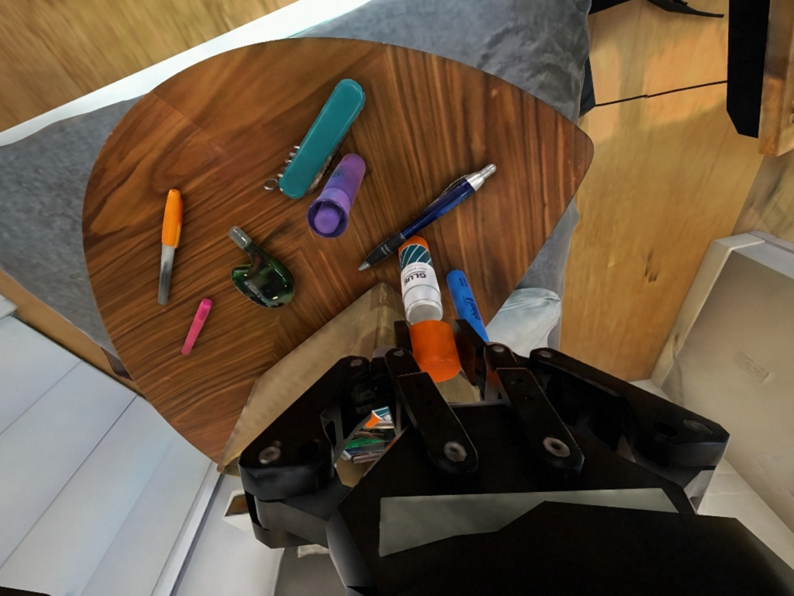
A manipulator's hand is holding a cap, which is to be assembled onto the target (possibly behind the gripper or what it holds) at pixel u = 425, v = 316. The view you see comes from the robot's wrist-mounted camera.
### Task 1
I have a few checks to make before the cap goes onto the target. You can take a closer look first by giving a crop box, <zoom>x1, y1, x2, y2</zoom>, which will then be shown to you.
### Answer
<zoom>380, 280, 500, 400</zoom>
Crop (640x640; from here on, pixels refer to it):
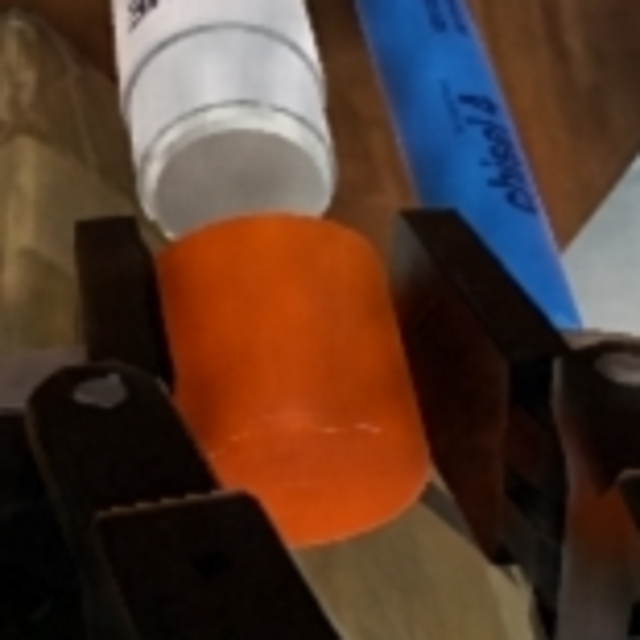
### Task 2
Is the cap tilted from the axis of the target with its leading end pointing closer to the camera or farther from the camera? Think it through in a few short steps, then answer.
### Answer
Leading end at (259, 285)
20 mm back along its center line: (285, 446)
If it were straight, that would be at (280, 422)
The difference has a component of 28.6 px farther from the camera
At about 6.59 px/mm, that's 28.6 / 6.59 = 4.3 mm
Its rear end leans asin(4.3 / 20) = 12° that way, so its leading end points closer to the camera
Answer: closer
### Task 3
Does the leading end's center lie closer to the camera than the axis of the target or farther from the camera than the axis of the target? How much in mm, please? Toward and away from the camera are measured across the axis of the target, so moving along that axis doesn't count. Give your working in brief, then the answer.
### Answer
Leading end at (259, 285), target at (240, 196)
Gap along the axis ≈ 17.4 mm
Pushed straight on, it lands at (243, 186)
Its miss has a component of 9.6 px closer to the camera
Scale that way ≈ 6.32 px/mm
Offset = 9.6 / 6.32 = 1.5 mm
Answer: closer, 1.5 mm
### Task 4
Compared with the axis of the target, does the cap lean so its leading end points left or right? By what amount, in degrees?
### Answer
0°
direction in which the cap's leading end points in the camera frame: [-0.06, -0.75, 0.66]
